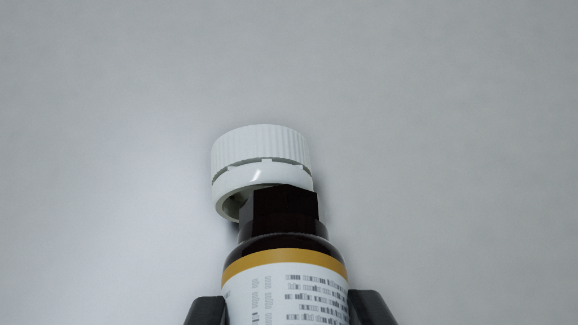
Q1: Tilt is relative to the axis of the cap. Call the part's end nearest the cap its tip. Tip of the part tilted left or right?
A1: Right
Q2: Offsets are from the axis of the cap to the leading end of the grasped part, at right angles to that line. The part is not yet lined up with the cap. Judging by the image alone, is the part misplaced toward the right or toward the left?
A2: Toward the right
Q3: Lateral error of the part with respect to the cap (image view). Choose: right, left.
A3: Right
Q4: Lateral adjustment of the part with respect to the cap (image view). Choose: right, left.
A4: Left
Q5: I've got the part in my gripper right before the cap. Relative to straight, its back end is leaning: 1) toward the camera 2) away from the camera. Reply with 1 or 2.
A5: 1
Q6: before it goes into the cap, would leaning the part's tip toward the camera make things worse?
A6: no
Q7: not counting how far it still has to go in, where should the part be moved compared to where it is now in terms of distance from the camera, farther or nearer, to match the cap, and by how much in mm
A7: farther, 6.5 mm
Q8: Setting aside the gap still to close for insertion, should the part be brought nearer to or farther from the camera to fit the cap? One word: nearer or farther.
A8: farther
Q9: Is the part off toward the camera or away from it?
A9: toward
